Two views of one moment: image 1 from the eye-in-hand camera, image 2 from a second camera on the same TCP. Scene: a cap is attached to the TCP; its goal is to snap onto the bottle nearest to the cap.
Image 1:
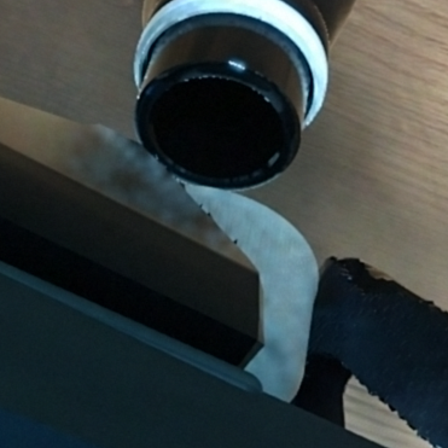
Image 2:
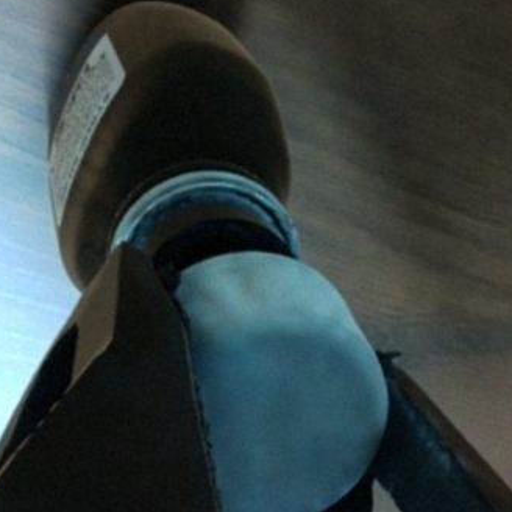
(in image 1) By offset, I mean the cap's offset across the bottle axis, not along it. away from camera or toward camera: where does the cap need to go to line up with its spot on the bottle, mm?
toward camera, 1.9 mm

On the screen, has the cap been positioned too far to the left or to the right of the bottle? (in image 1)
It has been positioned too far to the right.

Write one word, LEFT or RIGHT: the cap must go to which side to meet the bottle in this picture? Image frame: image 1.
LEFT

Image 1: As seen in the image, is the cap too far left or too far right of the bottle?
Too far right
